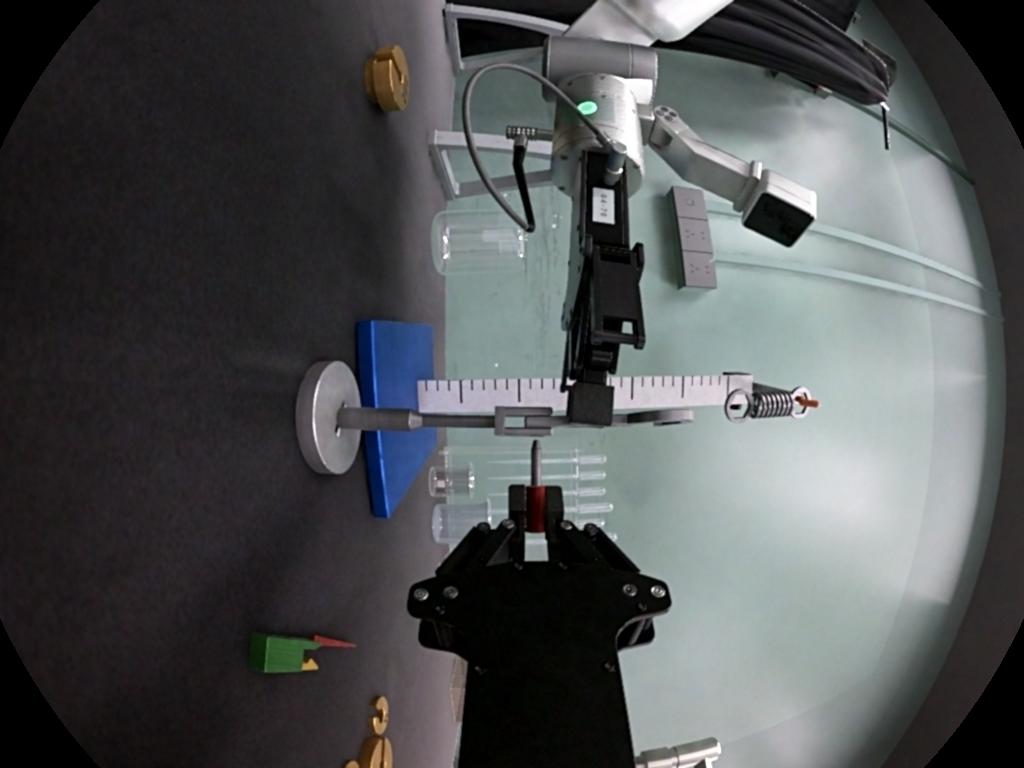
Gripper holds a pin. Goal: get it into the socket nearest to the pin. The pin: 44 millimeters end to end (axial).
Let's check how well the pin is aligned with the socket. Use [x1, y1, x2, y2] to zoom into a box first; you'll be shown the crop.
[490, 430, 590, 530]
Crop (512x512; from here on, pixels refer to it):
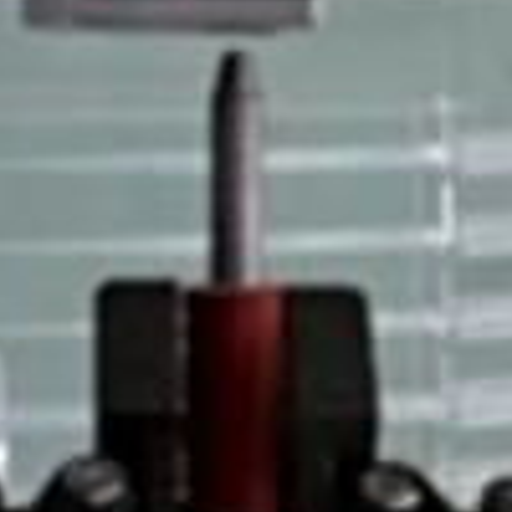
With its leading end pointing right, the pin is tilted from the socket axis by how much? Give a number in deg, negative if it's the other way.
0
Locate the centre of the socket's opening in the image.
(239, 30)
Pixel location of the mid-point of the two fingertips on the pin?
(227, 346)
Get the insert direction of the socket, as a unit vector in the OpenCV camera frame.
[0.01, -0.98, 0.19]
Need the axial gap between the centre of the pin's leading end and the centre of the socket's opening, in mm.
1.5 mm
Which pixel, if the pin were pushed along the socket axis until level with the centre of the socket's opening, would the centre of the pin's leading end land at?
(236, 34)
